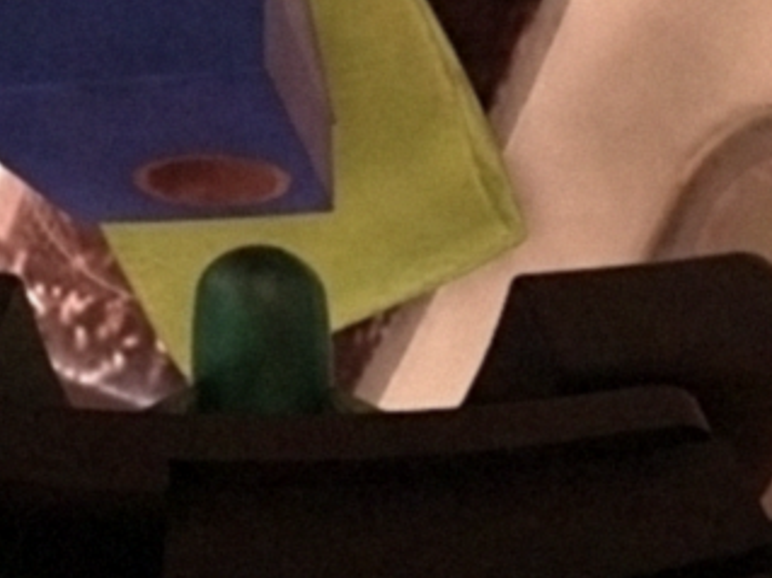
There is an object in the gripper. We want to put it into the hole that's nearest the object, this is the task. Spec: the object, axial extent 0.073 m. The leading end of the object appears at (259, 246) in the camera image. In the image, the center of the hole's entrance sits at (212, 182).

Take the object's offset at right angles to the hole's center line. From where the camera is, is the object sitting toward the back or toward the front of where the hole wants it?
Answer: front

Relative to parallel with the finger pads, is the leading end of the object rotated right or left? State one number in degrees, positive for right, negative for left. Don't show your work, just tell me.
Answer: 0

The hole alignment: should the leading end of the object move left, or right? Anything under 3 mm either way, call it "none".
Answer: left
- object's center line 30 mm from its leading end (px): (259, 396)
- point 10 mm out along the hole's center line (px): (211, 229)
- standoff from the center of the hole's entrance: 14.3 mm
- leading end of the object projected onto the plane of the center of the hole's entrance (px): (258, 178)
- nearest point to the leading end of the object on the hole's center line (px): (210, 249)
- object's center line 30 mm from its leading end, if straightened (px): (261, 397)
